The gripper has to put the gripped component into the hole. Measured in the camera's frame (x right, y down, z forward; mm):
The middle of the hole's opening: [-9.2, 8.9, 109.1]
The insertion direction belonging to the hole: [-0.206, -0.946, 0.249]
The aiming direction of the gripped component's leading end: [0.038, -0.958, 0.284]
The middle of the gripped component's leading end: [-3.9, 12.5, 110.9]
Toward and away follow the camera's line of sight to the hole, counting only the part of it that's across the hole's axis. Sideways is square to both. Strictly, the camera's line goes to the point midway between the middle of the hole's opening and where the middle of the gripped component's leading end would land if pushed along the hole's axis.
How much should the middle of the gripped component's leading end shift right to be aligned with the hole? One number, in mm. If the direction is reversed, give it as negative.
-4.7

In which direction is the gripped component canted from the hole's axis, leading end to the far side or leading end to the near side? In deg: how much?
Far side, 1.5°

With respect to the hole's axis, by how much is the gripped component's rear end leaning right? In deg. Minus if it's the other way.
-14.1

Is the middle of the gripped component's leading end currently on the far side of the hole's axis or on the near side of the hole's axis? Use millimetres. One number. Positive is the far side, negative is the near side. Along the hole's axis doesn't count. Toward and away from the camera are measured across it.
2.5
